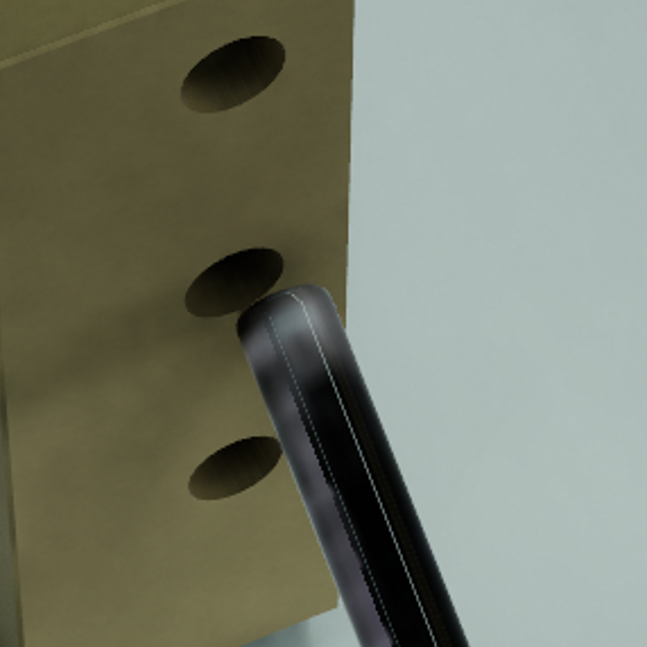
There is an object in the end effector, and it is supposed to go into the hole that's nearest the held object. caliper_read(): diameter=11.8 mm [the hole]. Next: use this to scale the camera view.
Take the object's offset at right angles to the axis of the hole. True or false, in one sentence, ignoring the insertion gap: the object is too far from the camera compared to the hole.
True, it is too far from the camera.
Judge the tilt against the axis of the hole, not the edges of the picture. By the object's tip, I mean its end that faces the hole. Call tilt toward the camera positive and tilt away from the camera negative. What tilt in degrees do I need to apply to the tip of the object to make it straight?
-15.9°
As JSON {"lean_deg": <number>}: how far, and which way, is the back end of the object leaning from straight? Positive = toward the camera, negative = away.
{"lean_deg": -15.9}
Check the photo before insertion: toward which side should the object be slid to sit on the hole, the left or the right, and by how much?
The left, 3.3 mm
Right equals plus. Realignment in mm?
-3.3 mm
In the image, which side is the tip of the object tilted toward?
Right
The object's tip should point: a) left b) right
a
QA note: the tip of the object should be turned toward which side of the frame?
Left
